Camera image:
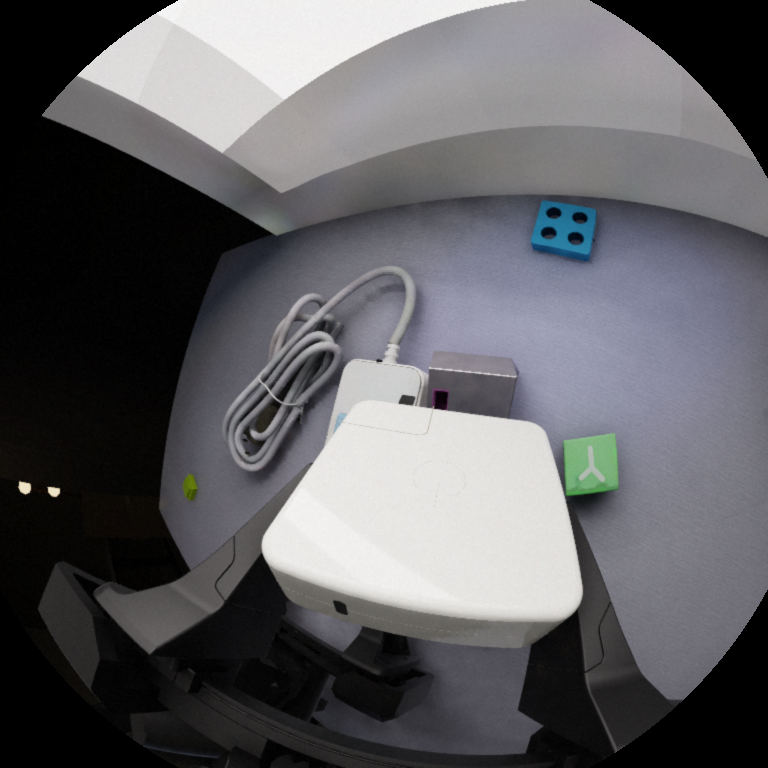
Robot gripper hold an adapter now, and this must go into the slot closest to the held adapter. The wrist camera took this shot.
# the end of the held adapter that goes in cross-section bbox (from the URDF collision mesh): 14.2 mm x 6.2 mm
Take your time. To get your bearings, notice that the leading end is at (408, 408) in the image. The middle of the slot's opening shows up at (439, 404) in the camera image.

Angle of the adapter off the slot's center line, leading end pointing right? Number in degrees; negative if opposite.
0
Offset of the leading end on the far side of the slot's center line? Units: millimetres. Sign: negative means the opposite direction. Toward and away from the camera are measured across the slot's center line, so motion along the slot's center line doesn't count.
-6
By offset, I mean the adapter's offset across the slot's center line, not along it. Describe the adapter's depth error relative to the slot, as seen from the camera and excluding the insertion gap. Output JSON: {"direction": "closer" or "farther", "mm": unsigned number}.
{"direction": "closer", "mm": 6}
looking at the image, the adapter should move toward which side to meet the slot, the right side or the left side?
the right side
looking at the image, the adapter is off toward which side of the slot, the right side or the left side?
the left side
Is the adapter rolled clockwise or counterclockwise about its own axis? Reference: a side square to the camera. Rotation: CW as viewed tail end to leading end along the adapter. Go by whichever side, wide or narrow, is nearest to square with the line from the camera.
counterclockwise
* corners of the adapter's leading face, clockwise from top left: (401, 394), (415, 395), (413, 423), (400, 421)
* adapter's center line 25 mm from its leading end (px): (395, 441)
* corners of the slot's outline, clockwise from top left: (433, 390), (448, 391), (445, 417), (432, 415)
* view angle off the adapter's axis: 32 degrees
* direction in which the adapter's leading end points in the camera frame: [0.26, -0.43, 0.87]
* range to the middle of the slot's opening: 15.5 cm
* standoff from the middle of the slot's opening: 21 mm
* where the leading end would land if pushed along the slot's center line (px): (416, 387)
